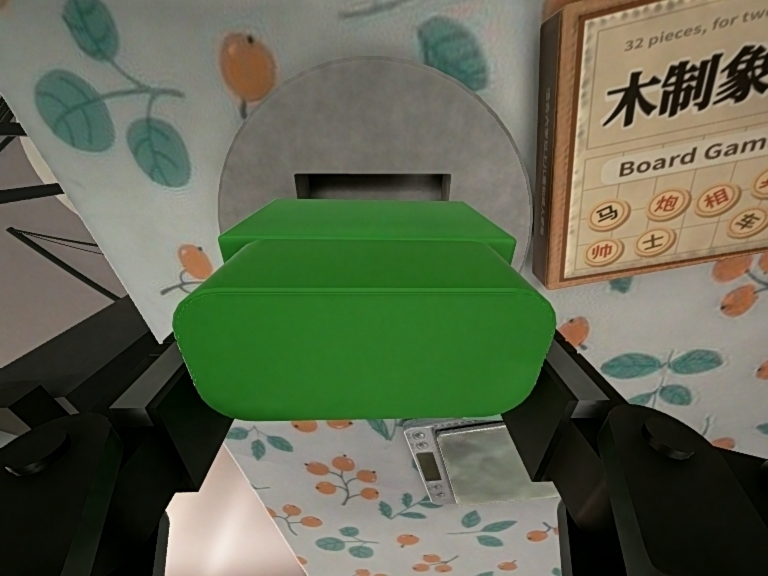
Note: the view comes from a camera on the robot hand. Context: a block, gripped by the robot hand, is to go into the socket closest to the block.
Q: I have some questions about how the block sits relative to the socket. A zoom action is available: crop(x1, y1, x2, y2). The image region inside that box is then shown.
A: crop(200, 150, 580, 530)
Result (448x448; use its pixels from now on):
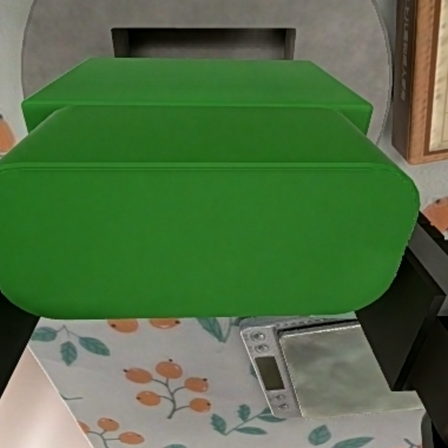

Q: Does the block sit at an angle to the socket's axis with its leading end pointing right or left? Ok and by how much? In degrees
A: 4 deg left

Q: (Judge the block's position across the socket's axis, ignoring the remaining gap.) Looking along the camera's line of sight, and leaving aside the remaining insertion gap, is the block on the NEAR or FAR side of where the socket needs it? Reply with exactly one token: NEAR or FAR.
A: FAR

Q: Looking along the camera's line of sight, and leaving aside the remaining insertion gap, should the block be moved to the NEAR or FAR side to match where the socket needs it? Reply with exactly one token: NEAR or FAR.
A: NEAR

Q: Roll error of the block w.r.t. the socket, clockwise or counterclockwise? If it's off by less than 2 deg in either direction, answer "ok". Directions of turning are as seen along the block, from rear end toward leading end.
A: ok
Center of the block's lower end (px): [201, 159]
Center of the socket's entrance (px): [204, 116]
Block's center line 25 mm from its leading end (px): [201, 205]
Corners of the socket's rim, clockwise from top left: [110, 27], [296, 27], [280, 188], [132, 186]
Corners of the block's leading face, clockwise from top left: [86, 56], [313, 60], [286, 235], [114, 237]
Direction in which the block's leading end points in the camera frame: [-0.04, -0.47, 0.88]
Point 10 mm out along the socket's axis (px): [203, 126]
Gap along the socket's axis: 29.6 mm
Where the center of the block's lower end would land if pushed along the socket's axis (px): [206, 126]
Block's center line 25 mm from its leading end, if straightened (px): [194, 204]
